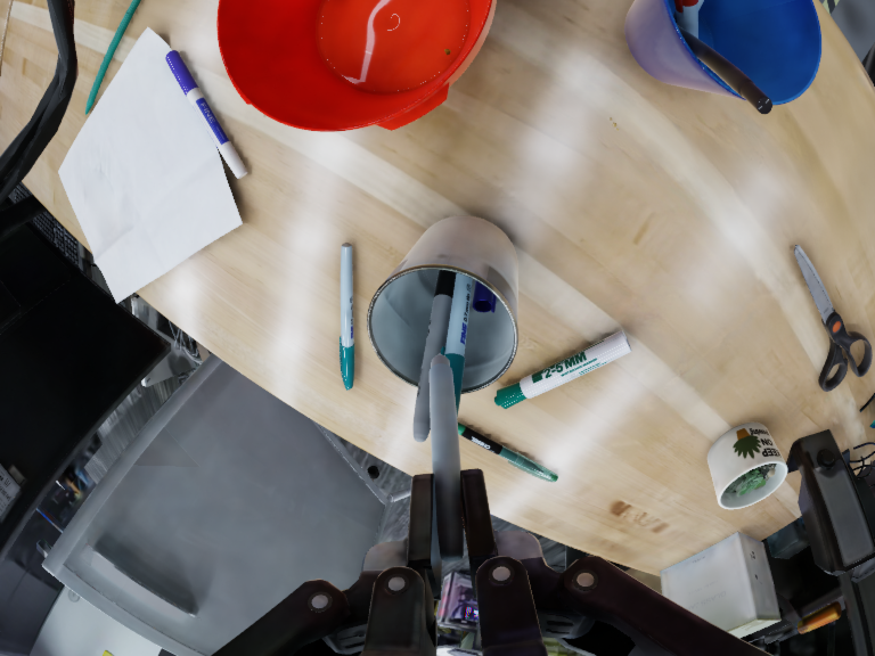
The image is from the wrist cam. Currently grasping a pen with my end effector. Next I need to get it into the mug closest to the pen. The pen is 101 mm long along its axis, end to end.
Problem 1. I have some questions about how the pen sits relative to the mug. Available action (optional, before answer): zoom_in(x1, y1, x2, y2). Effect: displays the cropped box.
zoom_in(310, 180, 600, 470)
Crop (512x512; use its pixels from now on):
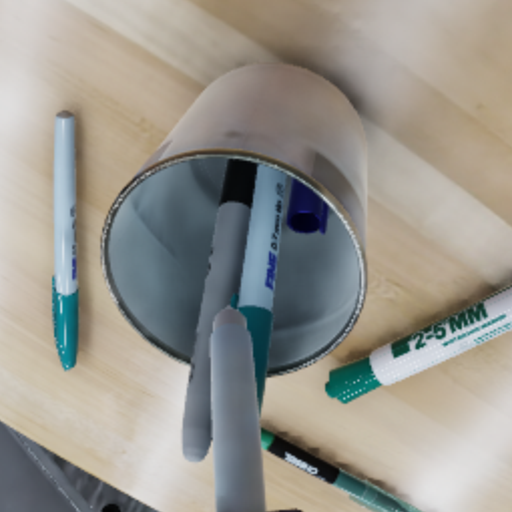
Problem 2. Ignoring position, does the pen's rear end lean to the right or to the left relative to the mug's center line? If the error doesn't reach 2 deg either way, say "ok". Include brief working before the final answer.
Leading end at (228, 305)
50 mm back along its center line: (237, 443)
If it were straight, that would be at (183, 443)
The difference has a component of 50.9 px to the right
At about 4.73 px/mm, that's 50.9 / 4.73 = 10.8 mm
Its rear end leans asin(10.8 / 50) = 12° that way, so its leading end points to the left
So: right
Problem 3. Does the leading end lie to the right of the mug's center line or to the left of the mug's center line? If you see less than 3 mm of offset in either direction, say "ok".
ok
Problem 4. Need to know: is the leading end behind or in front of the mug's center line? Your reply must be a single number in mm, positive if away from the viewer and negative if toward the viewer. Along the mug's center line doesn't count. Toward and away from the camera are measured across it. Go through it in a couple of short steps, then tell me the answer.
Leading end at (228, 305), mug at (229, 278)
Gap along the axis ≈ 5.7 mm
Pushed straight in, it lands at (232, 293)
Its miss has a component of 13.2 px away from the viewer
Scale that way ≈ 2.93 px/mm
Offset = 13.2 / 2.93 = 4.5 mm
So: 4.5
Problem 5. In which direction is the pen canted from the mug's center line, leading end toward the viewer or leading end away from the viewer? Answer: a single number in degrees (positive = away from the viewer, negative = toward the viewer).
5
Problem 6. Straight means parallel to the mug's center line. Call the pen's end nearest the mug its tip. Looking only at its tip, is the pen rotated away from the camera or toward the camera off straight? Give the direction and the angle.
Away from the camera, 5°
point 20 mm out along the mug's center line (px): (213, 323)
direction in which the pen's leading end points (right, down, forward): [-0.03, -0.52, 0.85]
